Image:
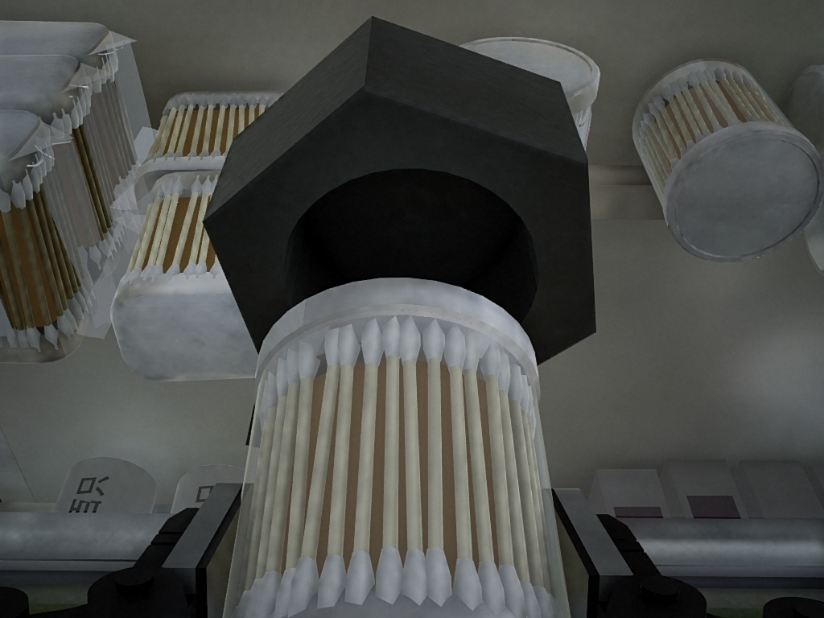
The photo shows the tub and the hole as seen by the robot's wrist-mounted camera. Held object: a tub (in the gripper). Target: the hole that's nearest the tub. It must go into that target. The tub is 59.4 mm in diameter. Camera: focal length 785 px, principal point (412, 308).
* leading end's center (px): (397, 374)
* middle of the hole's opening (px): (410, 281)
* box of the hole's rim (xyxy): [282, 168, 539, 373]
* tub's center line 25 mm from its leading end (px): (397, 474)
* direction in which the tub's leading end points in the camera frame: [-0.01, -0.72, 0.70]
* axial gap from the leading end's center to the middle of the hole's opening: 24.8 mm
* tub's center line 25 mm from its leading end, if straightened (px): (395, 465)
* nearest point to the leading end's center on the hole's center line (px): (410, 353)
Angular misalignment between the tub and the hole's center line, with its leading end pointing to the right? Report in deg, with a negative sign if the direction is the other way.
-1
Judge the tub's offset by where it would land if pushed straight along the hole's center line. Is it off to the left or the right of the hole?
left
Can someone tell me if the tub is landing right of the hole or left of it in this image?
It's landing left of it.
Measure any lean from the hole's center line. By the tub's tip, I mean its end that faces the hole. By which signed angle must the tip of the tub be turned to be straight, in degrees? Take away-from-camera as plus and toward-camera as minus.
+6°
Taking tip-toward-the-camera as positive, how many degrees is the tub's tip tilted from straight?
6 degrees
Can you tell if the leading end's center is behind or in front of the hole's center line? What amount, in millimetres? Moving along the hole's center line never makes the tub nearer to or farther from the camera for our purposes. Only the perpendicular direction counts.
behind, 6.2 mm
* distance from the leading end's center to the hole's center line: 6.8 mm
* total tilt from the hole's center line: 6°
